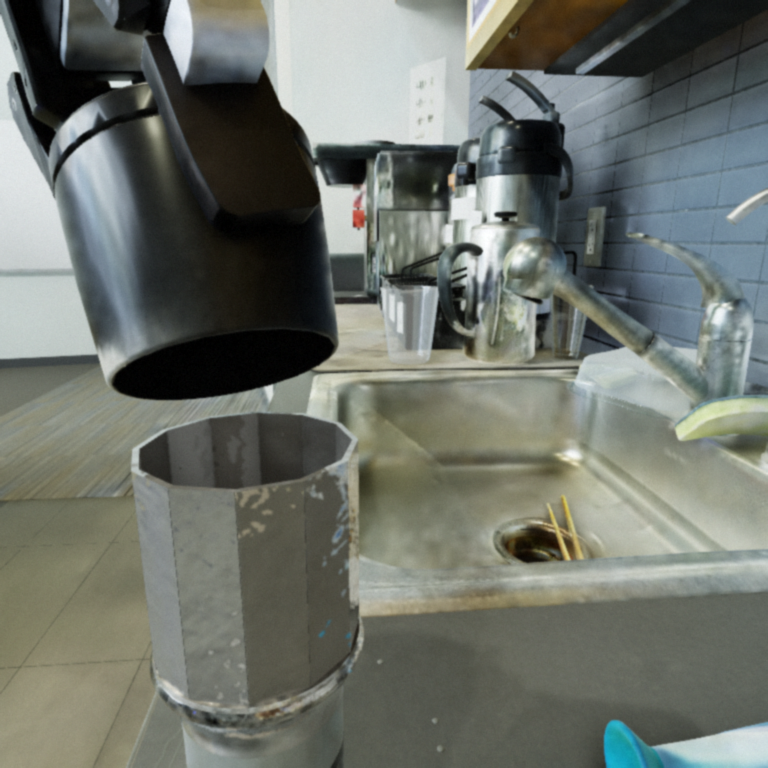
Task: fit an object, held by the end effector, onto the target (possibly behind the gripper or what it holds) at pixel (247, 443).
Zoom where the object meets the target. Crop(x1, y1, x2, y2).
crop(80, 50, 530, 500)
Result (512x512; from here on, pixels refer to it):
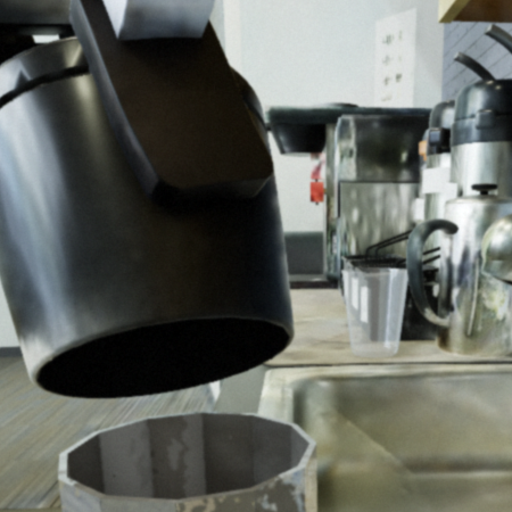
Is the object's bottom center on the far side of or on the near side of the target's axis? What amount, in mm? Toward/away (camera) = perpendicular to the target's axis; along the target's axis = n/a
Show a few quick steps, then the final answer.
Bottom at (171, 364), target at (190, 448)
Gap along the axis ≈ 16.2 mm
Pushed straight on, it lands at (176, 441)
Its miss has a component of 7.5 px to the far side
Scale that way ≈ 1.68 px/mm
Offset = 7.5 / 1.68 = 4.5 mm
Final answer: 4.5 mm to the far side
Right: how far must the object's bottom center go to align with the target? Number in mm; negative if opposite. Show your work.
Bottom at (171, 364), target at (190, 448)
Gap along the axis ≈ 16.2 mm
Pushed straight on, it lands at (176, 441)
Its miss has a component of 13.5 px left
Scale that way ≈ 5.15 px/mm
Offset = 13.5 / 5.15 = 2.6 mm
Final answer: 2.6
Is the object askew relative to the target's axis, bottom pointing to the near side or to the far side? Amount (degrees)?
28° to the near side
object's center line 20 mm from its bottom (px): (153, 270)
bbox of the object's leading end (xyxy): [29, 318, 295, 400]
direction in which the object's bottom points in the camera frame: [0.24, 0.96, -0.18]
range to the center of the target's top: 12.8 cm
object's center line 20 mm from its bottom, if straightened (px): (164, 261)
